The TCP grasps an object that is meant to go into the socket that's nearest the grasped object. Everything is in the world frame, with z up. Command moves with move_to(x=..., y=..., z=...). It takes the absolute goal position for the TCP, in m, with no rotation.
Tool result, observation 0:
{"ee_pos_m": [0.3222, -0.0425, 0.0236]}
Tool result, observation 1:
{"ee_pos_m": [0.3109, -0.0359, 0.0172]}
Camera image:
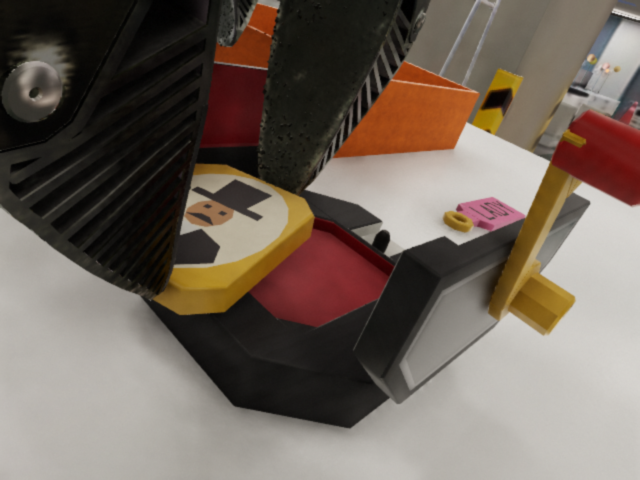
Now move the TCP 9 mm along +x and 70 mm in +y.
move_to(x=0.3199, y=0.0341, z=0.0172)

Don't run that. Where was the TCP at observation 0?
[0.3222, -0.0425, 0.0236]

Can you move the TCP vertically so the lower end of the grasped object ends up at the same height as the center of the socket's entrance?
move_to(x=0.3109, y=-0.0359, z=0.0129)
